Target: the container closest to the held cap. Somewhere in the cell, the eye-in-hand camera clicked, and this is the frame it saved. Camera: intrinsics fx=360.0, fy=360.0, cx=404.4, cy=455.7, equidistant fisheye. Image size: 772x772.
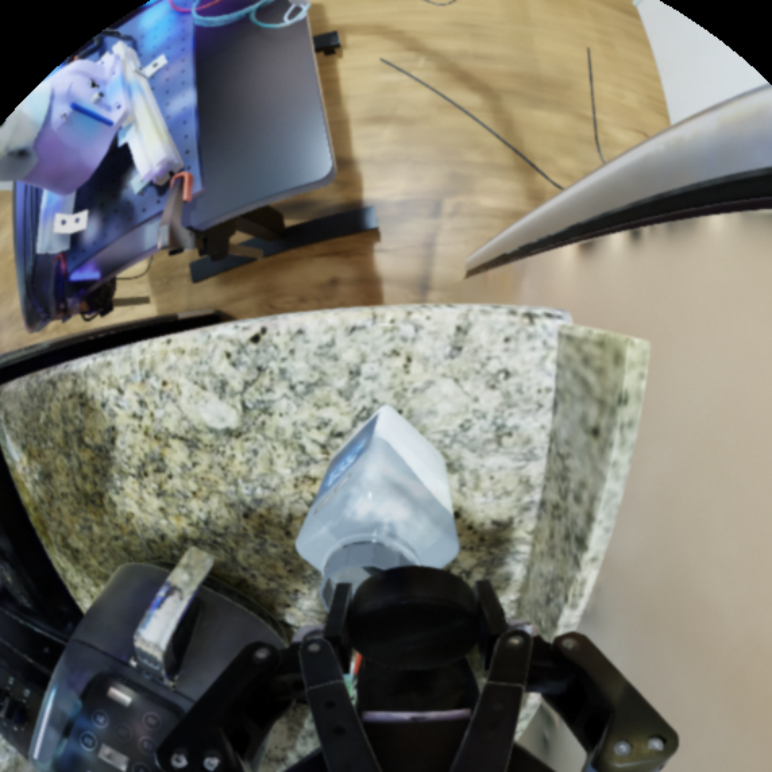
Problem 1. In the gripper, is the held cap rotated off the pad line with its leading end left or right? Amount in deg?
0°
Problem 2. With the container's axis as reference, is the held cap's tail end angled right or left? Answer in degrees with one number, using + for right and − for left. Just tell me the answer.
1
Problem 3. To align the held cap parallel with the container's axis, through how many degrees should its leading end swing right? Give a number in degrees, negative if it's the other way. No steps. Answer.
1
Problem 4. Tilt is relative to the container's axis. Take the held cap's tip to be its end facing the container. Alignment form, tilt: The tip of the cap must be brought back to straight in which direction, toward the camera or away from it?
The tip must be brought back 5° away from the camera.
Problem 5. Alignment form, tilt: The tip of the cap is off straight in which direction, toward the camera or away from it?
The tip is off straight by 5° toward the camera.
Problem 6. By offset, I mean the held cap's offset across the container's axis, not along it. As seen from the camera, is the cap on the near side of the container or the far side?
near
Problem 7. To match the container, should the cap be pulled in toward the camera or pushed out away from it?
Pushed out
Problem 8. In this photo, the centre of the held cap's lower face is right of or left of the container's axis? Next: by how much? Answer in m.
Right, 0.0213 m
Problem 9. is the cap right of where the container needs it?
yes
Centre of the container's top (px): (369, 600)
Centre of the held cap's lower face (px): (414, 606)
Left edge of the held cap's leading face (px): (352, 602)
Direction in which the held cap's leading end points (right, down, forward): [0.00, -0.49, 0.87]
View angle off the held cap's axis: 53°
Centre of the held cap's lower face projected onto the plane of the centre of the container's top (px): (414, 587)
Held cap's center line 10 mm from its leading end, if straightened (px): (414, 623)
